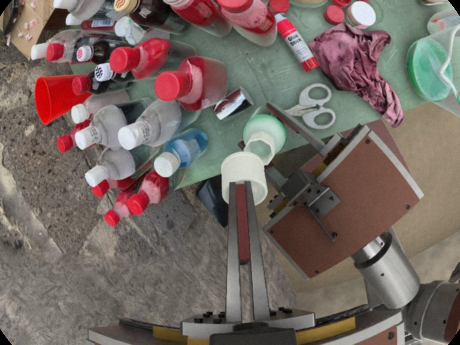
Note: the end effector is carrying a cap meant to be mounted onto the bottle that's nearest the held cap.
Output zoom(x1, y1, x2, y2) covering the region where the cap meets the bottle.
zoom(200, 110, 300, 210)
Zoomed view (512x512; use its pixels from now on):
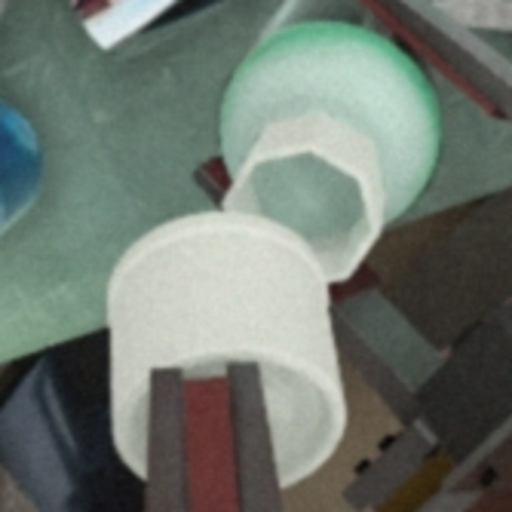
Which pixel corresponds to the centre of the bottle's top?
(300, 218)
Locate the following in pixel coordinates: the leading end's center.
(216, 293)
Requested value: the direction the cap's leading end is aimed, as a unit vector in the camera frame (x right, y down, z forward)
[-0.02, -0.69, 0.73]
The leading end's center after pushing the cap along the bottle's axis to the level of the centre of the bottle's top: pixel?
(244, 231)
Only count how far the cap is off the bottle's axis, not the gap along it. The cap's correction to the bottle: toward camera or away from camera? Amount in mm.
Toward camera, 6 mm.
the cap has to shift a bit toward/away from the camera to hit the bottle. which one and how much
toward, 6 mm
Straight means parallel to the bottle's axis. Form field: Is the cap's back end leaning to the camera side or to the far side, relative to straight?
The back end leans 10° to the far side.
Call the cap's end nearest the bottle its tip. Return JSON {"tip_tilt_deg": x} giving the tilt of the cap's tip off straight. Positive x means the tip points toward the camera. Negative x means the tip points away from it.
{"tip_tilt_deg": 10}
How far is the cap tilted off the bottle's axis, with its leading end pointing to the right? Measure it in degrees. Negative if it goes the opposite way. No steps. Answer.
-19
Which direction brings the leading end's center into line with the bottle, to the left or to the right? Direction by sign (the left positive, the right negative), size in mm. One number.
-8
